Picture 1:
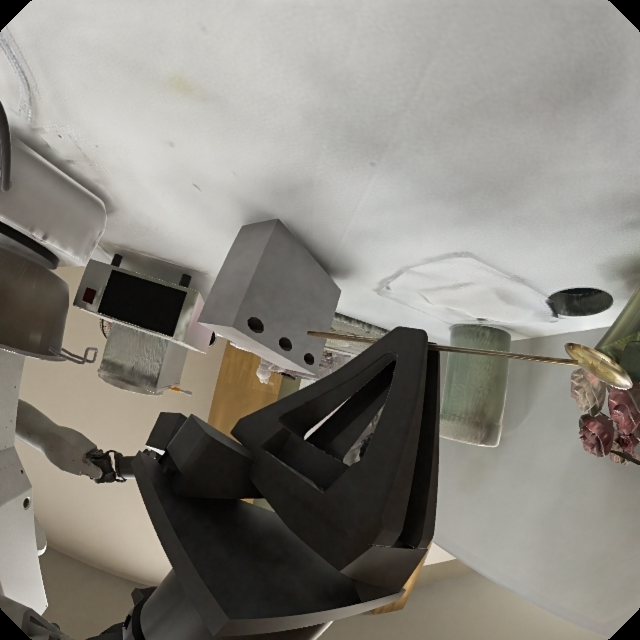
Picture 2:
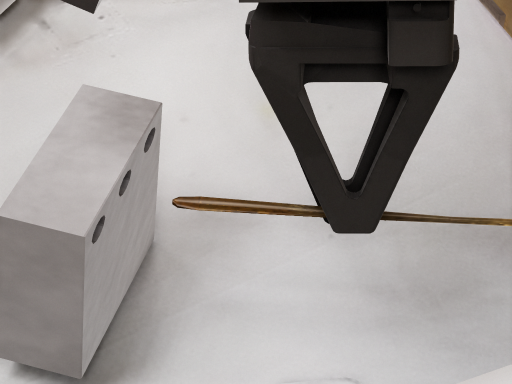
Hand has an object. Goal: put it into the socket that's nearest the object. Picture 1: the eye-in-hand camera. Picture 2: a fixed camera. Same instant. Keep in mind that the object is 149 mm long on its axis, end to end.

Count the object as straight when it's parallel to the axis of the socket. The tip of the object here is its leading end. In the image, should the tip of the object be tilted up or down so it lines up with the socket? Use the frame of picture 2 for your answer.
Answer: up
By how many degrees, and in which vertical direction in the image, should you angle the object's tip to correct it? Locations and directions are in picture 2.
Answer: 10° up
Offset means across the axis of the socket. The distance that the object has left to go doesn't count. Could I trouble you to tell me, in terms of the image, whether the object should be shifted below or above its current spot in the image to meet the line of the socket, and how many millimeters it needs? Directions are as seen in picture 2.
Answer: Above, 2.4 mm
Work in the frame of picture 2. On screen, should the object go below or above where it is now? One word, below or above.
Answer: above
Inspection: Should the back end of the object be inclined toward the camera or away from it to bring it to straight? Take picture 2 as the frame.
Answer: The back end should be inclined 6° toward the camera.
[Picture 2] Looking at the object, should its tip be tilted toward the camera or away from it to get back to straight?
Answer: away
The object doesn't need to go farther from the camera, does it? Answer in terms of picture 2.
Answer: No, it doesn't.
